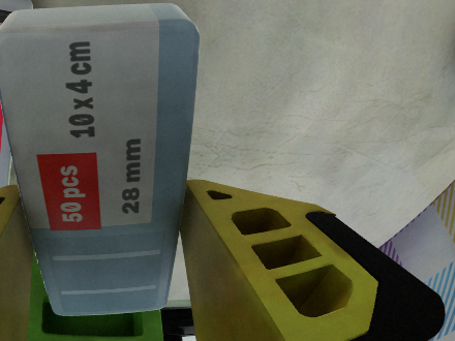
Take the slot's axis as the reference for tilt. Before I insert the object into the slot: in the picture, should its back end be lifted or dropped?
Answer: Dropped
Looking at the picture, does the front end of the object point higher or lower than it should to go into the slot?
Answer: lower
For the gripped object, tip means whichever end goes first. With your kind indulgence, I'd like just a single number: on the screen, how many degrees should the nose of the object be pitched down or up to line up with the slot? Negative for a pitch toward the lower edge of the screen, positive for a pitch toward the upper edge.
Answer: +12.5°
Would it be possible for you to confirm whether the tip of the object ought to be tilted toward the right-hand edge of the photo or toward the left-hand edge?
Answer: It ought to be tilted toward the left-hand edge.
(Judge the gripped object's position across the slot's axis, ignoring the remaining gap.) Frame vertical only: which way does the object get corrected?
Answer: Toward the bottom
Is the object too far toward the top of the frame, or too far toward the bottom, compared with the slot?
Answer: Too far toward the top
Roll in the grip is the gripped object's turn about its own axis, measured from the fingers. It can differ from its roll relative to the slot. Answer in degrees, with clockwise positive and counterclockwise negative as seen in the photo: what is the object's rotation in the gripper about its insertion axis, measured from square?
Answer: -1.6°
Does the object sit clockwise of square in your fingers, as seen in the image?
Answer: No
